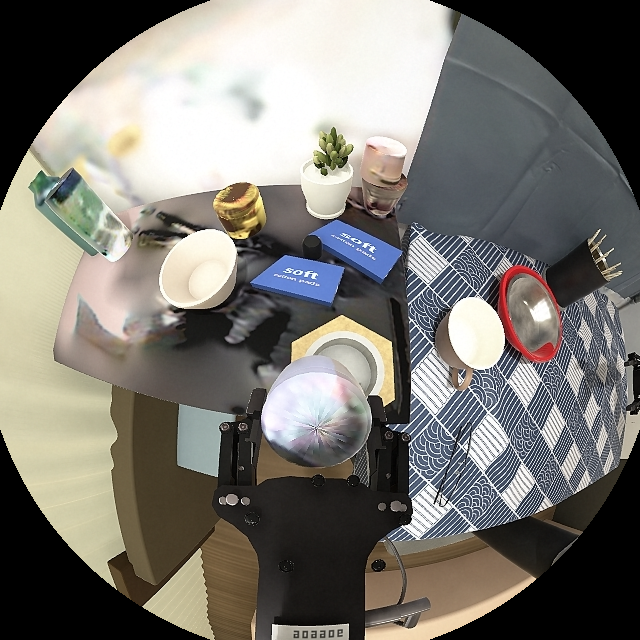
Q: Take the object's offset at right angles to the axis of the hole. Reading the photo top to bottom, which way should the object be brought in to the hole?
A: Toward the top
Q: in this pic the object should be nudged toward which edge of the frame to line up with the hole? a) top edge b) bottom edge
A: a
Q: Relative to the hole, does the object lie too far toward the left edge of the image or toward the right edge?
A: It lies too far toward the left edge.
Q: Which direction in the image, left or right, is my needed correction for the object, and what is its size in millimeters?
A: Right, 23.7 mm
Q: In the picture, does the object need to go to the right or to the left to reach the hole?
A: It needs to go to the right.
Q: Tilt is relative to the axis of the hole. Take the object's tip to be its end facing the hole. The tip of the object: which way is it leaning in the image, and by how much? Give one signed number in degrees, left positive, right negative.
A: 1.7°
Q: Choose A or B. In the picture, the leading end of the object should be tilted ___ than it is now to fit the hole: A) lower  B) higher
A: A
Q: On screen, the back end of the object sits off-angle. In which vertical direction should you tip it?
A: Up
